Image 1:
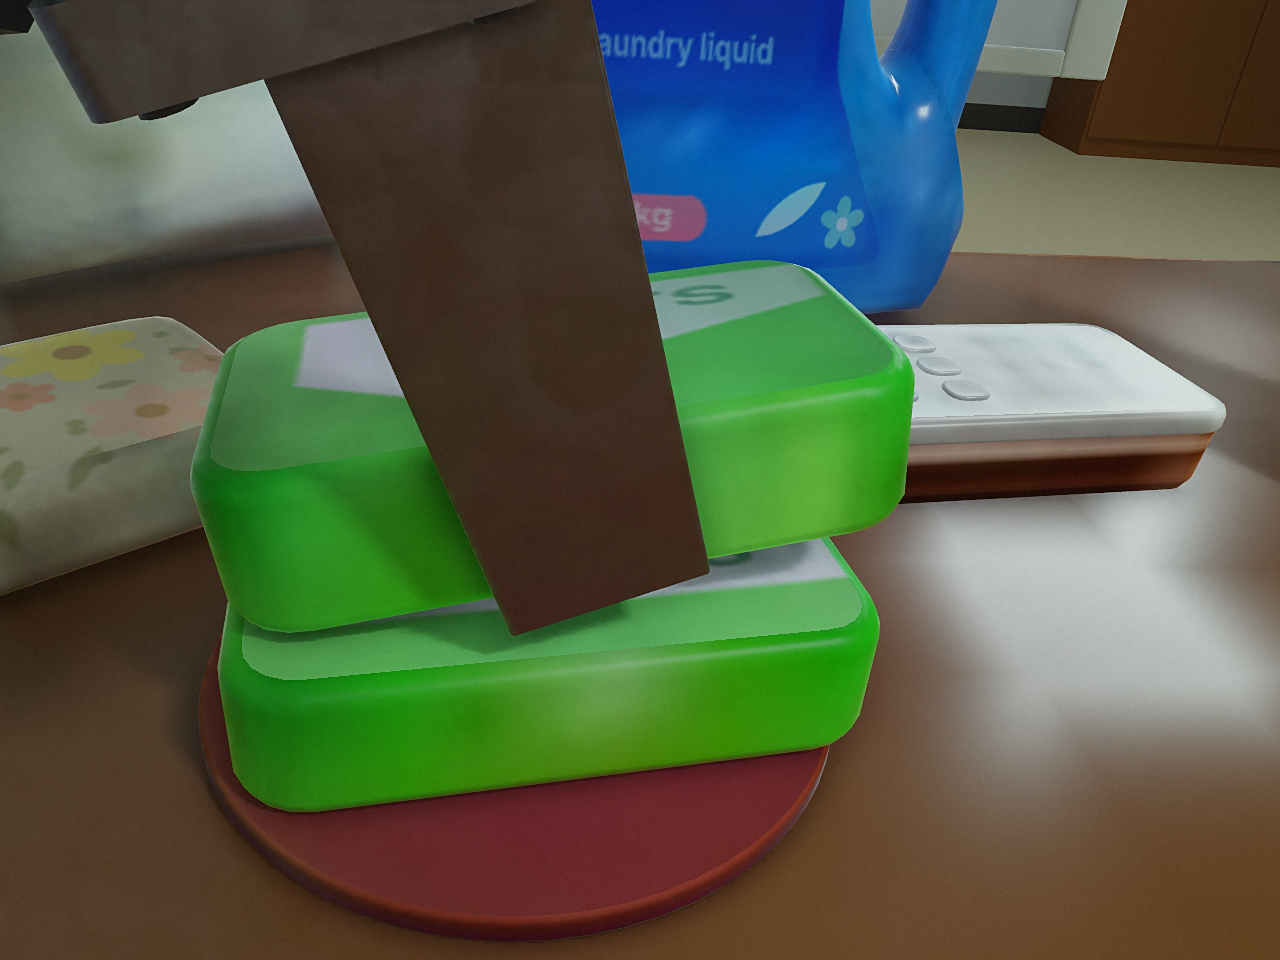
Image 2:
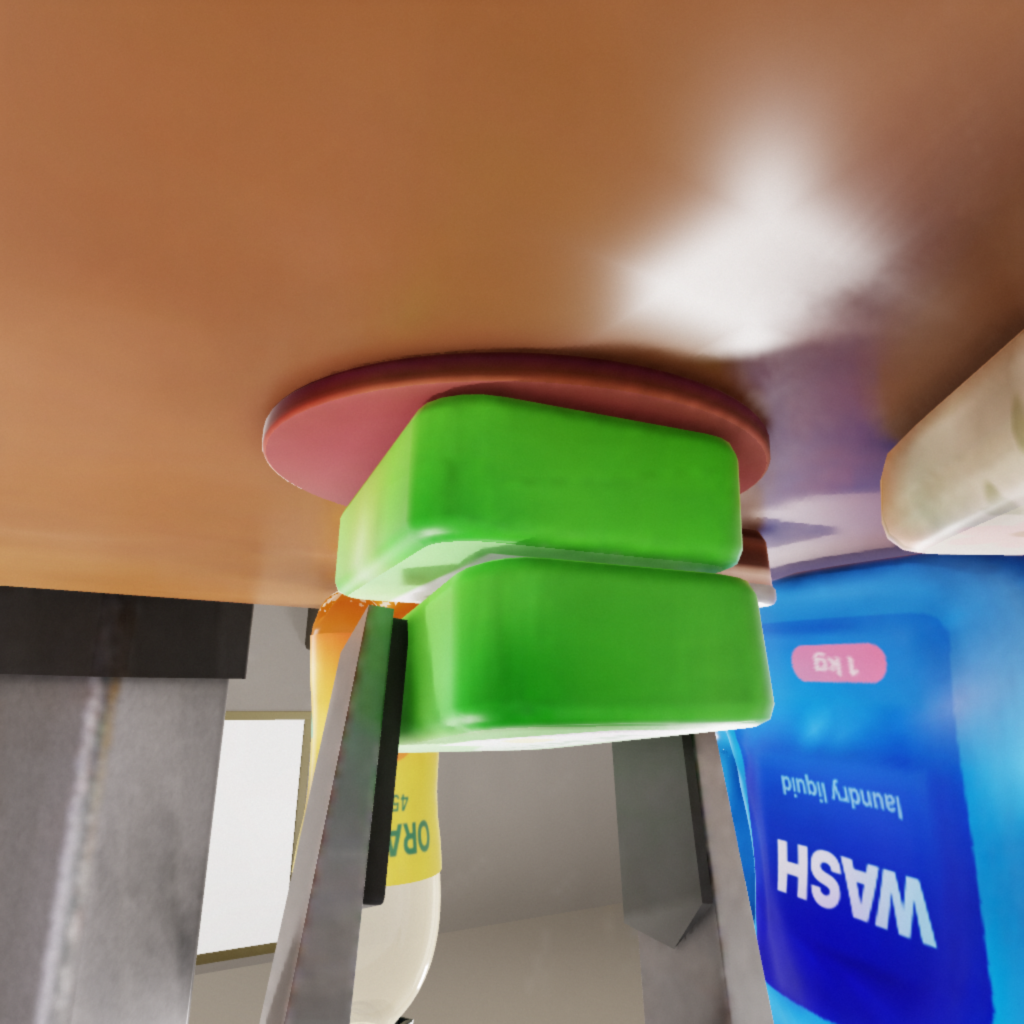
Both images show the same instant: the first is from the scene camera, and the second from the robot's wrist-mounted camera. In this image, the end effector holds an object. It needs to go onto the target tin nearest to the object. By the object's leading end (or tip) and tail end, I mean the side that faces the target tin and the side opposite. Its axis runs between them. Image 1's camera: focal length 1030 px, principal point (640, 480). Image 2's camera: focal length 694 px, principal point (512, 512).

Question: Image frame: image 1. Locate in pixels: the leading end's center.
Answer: (564, 487)
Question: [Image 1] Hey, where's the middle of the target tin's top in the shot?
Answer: (551, 545)
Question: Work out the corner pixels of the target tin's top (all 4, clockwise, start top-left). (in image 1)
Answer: (248, 469), (770, 445), (905, 634), (210, 702)
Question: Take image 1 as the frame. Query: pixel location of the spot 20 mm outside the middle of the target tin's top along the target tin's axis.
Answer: (557, 418)
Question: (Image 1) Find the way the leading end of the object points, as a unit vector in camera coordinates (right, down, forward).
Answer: [0.05, 0.85, 0.52]
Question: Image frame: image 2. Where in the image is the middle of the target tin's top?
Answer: (501, 586)
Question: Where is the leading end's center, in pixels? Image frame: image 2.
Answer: (519, 623)
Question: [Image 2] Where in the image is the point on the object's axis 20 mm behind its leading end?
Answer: (523, 733)
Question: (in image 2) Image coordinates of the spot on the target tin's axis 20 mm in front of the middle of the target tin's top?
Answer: (497, 696)
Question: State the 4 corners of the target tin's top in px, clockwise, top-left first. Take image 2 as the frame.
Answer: (330, 598), (427, 531), (768, 567), (535, 612)
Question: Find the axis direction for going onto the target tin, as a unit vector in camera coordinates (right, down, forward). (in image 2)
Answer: [0.03, -0.97, 0.24]
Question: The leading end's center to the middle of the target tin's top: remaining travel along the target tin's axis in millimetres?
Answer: 6.5 mm
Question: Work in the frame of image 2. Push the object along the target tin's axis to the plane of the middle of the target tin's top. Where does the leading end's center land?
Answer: (519, 589)
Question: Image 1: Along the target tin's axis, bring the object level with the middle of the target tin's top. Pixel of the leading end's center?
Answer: (562, 526)
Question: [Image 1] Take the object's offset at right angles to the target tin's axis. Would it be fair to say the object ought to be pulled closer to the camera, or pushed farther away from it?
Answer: pulled
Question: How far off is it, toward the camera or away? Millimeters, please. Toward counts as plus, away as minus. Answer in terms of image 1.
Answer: -5.2 mm
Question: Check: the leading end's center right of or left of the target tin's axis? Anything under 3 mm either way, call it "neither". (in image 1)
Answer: neither
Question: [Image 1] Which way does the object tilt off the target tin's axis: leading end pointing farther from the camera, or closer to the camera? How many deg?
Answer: farther, 1°
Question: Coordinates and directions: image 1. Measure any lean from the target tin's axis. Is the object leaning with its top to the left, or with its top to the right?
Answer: Top to the left
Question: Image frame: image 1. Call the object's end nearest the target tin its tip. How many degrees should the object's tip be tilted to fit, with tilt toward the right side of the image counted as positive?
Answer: -8°
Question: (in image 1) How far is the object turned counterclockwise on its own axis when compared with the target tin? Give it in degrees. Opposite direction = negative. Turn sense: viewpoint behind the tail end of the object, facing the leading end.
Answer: -1
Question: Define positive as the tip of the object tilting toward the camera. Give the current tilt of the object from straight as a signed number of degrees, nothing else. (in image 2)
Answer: -7
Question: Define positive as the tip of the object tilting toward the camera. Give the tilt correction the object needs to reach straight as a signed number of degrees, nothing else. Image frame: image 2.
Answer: 7
